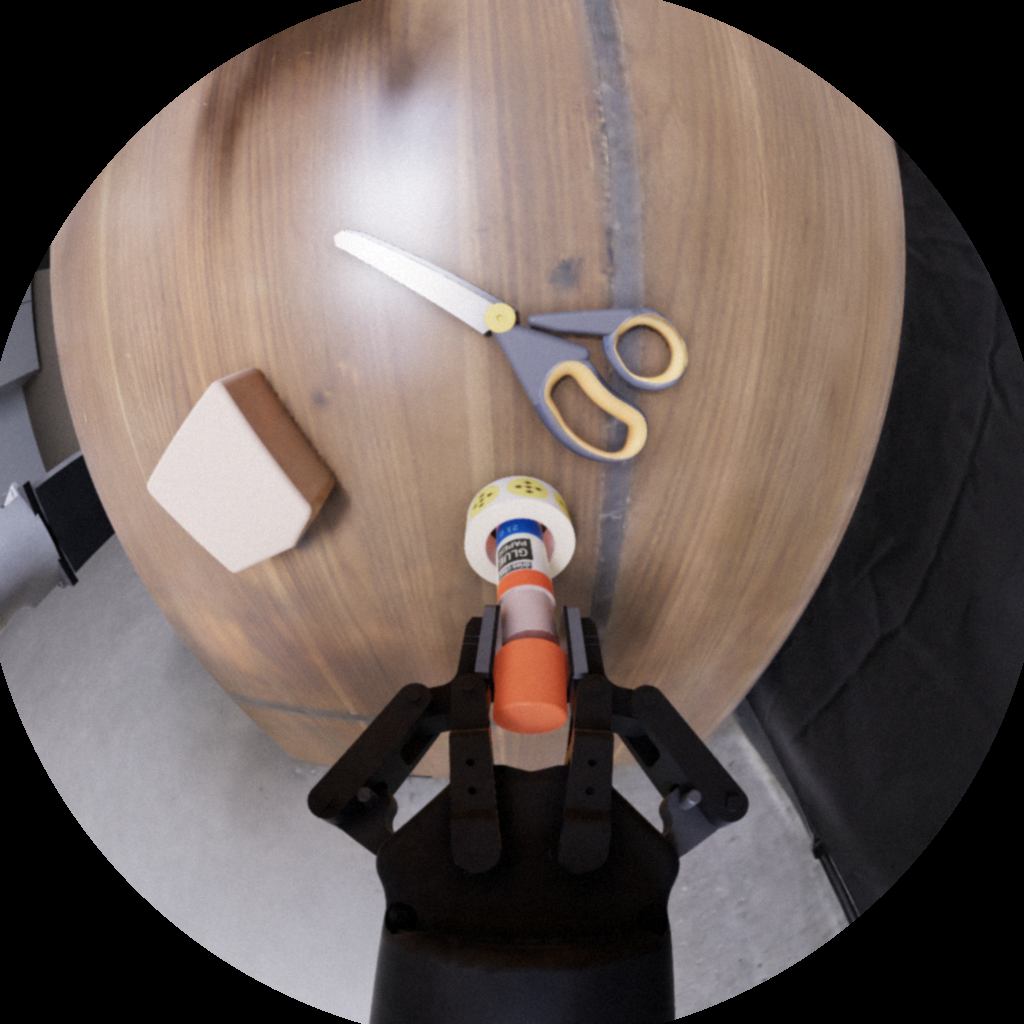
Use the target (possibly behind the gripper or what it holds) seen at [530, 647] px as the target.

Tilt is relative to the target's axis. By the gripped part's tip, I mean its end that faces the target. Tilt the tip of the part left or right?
Left
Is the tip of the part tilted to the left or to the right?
The tip is tilted to the right.
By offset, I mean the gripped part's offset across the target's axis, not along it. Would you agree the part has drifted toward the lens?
Yes
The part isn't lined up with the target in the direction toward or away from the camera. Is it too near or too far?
Too near
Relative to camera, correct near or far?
Far
